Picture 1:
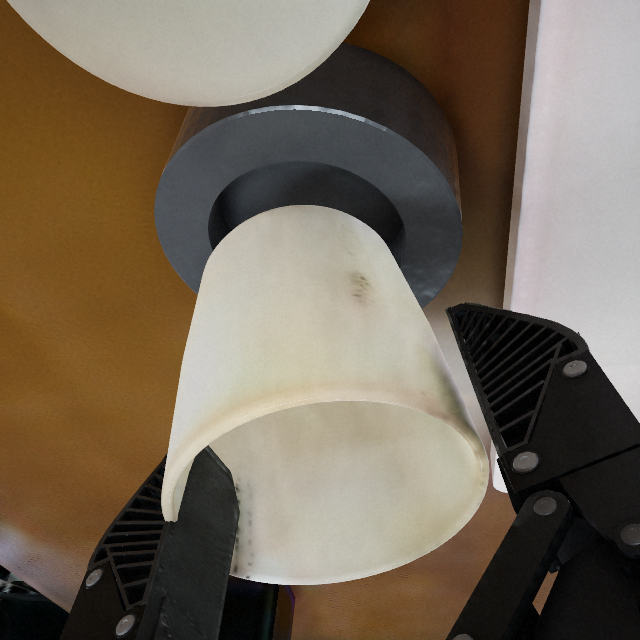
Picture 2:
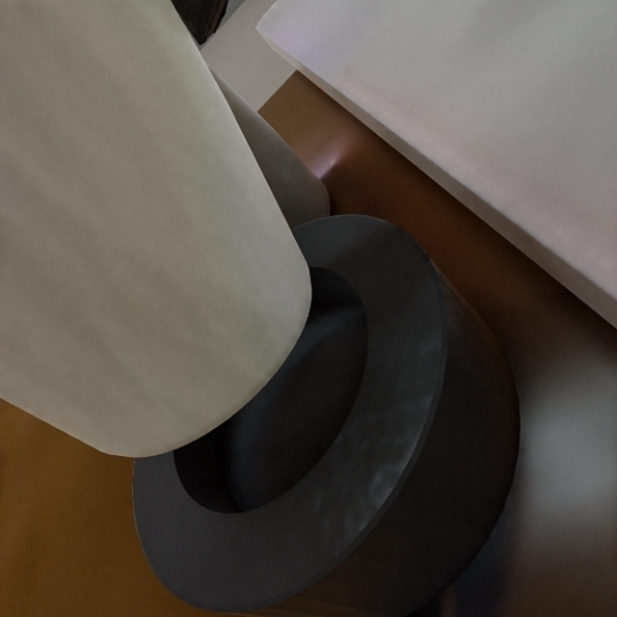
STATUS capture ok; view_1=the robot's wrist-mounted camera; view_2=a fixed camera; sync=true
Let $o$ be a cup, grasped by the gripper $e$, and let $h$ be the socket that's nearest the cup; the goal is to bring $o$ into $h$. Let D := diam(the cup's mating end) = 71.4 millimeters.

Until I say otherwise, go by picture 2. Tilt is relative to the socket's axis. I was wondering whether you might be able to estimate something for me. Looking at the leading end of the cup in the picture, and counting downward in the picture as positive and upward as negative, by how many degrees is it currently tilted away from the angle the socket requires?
+14°
